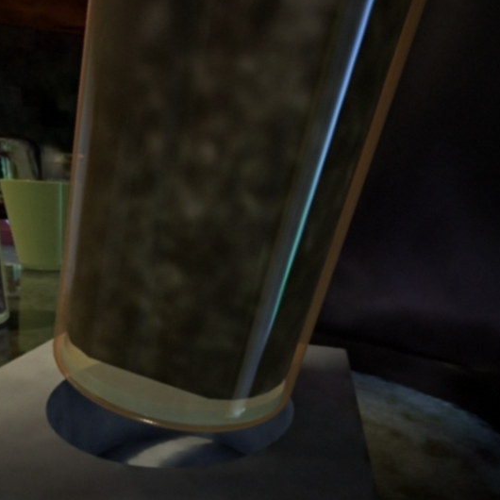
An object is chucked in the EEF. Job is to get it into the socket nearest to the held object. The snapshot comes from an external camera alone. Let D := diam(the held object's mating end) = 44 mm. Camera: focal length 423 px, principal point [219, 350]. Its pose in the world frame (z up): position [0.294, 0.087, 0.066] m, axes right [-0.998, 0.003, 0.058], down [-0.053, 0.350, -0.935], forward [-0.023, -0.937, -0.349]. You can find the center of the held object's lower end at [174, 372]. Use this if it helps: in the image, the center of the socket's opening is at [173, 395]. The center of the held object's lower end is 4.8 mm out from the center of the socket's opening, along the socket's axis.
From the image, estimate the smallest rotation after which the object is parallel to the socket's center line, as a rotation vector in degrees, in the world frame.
[1, 10, 0]
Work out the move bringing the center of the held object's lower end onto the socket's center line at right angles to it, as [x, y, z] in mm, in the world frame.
[0.1, 0.2, 0.0]
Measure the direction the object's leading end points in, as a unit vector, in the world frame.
[0.18, -0.02, -0.98]
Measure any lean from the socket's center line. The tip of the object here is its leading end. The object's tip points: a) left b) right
a
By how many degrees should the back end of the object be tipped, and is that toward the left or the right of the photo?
10.2°, toward the left.
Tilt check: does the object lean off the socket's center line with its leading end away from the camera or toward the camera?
Away
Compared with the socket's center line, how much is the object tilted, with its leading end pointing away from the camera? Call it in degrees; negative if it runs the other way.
2.2
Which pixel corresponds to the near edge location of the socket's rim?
[172, 467]
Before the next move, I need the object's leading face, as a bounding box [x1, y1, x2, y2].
[55, 328, 282, 438]
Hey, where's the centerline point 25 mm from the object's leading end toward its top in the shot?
[203, 241]
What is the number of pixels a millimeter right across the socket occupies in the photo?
5.2
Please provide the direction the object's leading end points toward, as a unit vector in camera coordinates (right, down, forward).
[-0.24, 0.90, 0.36]
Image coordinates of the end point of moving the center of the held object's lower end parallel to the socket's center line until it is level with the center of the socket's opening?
[174, 394]
